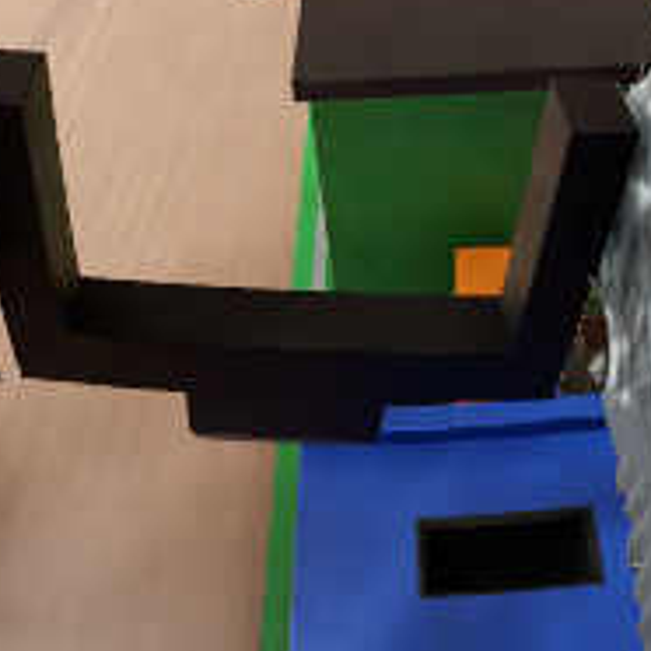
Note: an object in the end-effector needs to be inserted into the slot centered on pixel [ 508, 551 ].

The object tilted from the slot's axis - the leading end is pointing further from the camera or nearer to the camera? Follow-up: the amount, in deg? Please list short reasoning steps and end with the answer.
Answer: If it were straight, the object would be seen about 33° from end-on
It's seen about 36° from end-on
Its rear end leans 36 - 33 = 3° further from the camera, so its leading end points nearer to the camera
=> 3 deg nearer
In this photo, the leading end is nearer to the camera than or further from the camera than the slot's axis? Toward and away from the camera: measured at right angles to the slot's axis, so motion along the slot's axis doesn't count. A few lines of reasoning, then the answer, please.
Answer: Leading end at (285, 420), slot at (508, 551)
Gap along the axis ≈ 29.1 mm
Pushed straight in, it lands at (314, 531)
Its miss has a component of 32.4 px further from the camera
Scale that way ≈ 6.65 px/mm
Offset = 32.4 / 6.65 = 4.9 mm
=> Further
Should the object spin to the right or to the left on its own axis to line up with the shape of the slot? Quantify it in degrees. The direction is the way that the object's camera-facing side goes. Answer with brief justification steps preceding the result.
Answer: Across its leading end, its midline runs from (196, 415) to (374, 423)
Matched to the slot, that would run from (196, 413) to (374, 425)
So it's rolled about 2° to the right
=> 2 deg left
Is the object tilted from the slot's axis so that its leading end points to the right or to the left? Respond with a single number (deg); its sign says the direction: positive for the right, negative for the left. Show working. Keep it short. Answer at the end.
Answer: Leading end at (285, 420)
30 mm back along its center line: (292, 215)
If it were straight, that would be at (241, 231)
The difference has a component of 48.7 px to the right
At about 11.63 px/mm, that's 48.7 / 11.63 = 4.2 mm
Its rear end leans asin(4.2 / 30) = 8° that way, so its leading end points to the left
=> -8
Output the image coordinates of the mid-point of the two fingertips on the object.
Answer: (294, 160)
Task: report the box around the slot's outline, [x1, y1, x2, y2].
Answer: [424, 512, 595, 590]
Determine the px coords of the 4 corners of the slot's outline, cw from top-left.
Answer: (424, 524), (585, 512), (595, 577), (426, 590)
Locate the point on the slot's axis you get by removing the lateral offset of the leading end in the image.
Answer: (526, 444)
